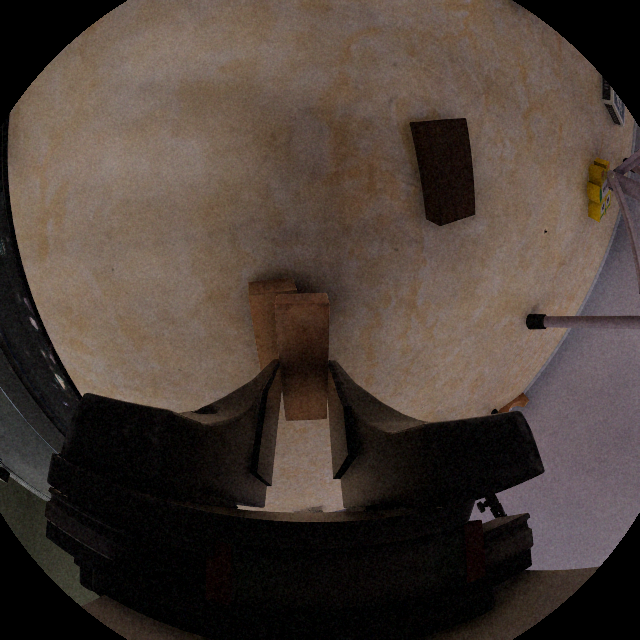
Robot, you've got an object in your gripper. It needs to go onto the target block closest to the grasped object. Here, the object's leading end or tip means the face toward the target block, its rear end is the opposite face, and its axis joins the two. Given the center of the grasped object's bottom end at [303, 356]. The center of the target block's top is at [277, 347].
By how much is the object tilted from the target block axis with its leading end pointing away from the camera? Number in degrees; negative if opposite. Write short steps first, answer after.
If it were straight, the object would be seen about 46° from end-on
It's seen about 33° from end-on
Its rear end leans 46 - 33 = 13° towards the camera, so its leading end points away from the camera
Answer: 13
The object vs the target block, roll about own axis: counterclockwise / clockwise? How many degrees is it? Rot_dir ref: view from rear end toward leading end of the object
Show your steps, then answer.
Across its leading end, its midline runs from [281, 357] to [325, 355]
Matched to the target block, that would run from [281, 357] to [325, 355]
So it's rolled about 0°
Answer: 0°
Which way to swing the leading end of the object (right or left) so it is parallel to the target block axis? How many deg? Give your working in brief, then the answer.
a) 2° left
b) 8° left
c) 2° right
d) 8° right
Leading end at [303, 356]
10 mm back along its center line: [304, 366]
If it were straight, that would be at [307, 368]
The difference has a component of 2.6 px left
At about 1.85 px/mm, that's 2.6 / 1.85 = 1.4 mm
Its rear end leans asin(1.4 / 10) = 8° that way, so its leading end points right
Answer: b
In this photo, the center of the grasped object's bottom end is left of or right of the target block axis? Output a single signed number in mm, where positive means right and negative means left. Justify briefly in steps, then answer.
Leading end at [303, 356], target block at [277, 347]
Gap along the axis ≈ 10.4 mm
Pushed straight on, it lands at [300, 344]
Its miss has a component of 22.4 px right
Scale that way ≈ 1.67 px/mm
Offset = 22.4 / 1.67 = 13.4 mm
Answer: 13.4
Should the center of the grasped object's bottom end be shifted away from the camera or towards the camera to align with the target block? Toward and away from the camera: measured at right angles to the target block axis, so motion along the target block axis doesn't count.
towards
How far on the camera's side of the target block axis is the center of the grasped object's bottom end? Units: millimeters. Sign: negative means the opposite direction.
-1.4
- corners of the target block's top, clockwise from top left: [247, 294], [298, 289], [300, 385], [264, 390]
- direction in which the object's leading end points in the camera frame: [-0.08, -0.42, 0.90]
